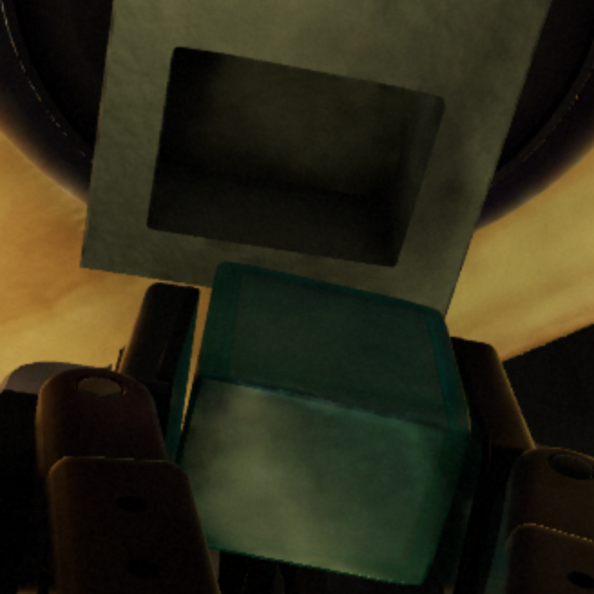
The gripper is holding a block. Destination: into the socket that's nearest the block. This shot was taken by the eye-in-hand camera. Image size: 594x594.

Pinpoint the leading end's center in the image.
(312, 358)

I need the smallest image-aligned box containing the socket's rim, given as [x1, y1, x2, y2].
[144, 44, 448, 269]

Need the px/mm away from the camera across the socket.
5.9

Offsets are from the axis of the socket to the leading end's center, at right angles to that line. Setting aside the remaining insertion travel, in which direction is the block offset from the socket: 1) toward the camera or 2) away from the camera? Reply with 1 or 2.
2

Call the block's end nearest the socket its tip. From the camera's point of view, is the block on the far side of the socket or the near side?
The far side

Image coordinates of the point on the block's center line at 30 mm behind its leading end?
(315, 465)

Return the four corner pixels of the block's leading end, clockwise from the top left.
(219, 256), (443, 304), (399, 453), (184, 410)

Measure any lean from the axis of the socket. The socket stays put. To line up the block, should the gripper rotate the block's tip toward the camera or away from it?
Rotate the tip 14° toward the camera.

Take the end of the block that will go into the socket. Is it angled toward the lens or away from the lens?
Away from the lens

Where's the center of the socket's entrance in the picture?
(291, 163)

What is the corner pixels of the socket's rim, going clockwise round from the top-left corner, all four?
(173, 44), (448, 94), (396, 269), (144, 228)

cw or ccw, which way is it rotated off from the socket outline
cw

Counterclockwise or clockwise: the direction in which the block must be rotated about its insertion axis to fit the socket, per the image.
counterclockwise

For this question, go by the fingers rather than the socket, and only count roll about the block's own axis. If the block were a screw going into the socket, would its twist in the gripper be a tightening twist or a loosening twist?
It would be a tightening twist of 2 degrees.

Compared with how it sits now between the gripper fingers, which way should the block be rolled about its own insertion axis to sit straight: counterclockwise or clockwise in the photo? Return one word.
counterclockwise
